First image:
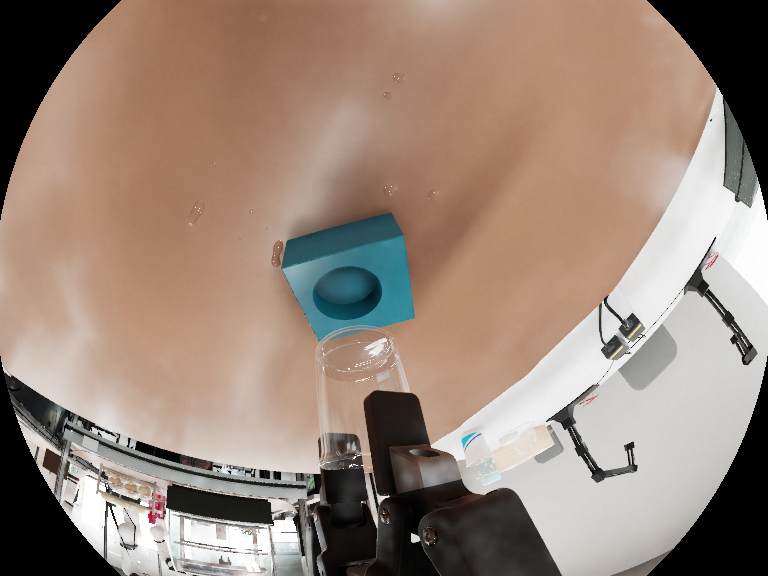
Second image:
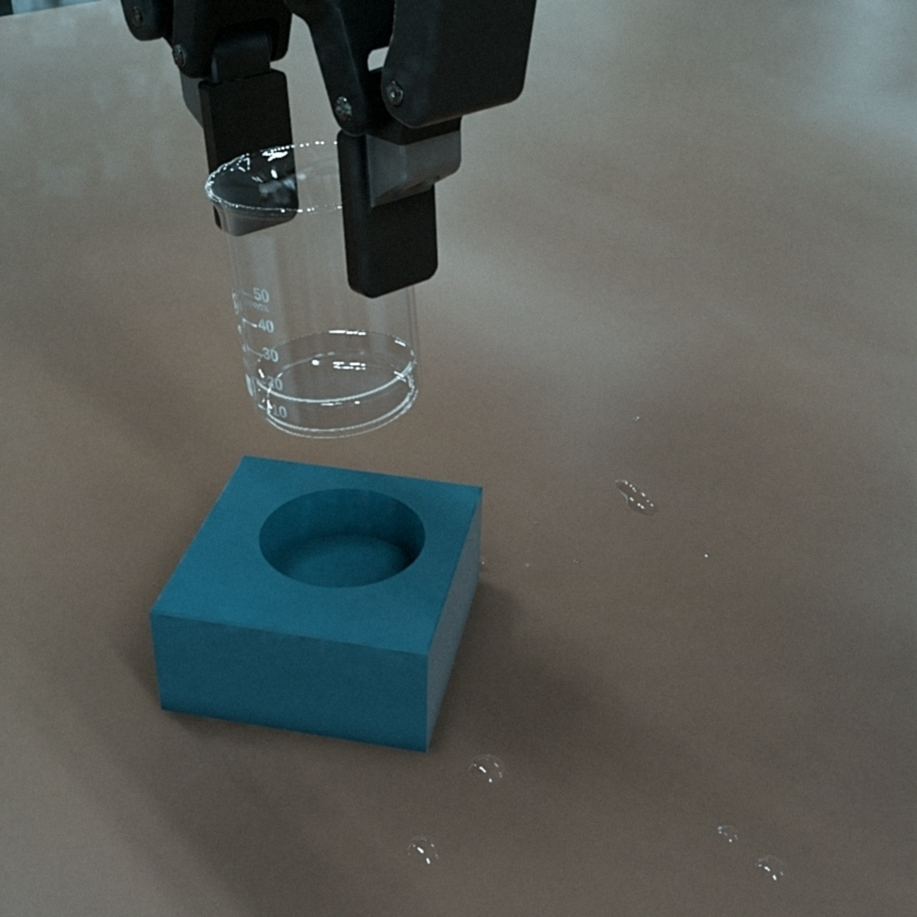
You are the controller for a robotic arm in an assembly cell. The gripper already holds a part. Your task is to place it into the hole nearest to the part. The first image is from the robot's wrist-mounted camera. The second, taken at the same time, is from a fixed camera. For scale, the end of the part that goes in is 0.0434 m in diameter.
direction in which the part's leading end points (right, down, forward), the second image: [0.07, 0.86, 0.50]
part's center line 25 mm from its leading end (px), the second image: (327, 313)
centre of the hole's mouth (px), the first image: (347, 295)
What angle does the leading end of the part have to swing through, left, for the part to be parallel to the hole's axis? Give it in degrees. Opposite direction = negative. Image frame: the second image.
+5
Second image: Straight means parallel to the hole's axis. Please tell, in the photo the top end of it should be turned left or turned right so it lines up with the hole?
right
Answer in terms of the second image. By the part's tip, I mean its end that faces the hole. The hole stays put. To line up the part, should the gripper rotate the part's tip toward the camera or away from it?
Rotate the tip 3° away from the camera.
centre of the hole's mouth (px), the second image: (342, 535)
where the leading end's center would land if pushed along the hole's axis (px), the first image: (347, 295)
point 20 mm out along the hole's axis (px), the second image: (340, 474)
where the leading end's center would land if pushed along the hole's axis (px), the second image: (342, 535)
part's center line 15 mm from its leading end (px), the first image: (359, 371)
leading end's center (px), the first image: (355, 346)
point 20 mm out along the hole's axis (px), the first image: (351, 317)
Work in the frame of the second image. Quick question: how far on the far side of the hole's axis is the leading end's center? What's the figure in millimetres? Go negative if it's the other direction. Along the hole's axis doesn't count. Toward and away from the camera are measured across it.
0.0
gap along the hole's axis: 41.3 mm
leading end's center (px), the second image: (338, 404)
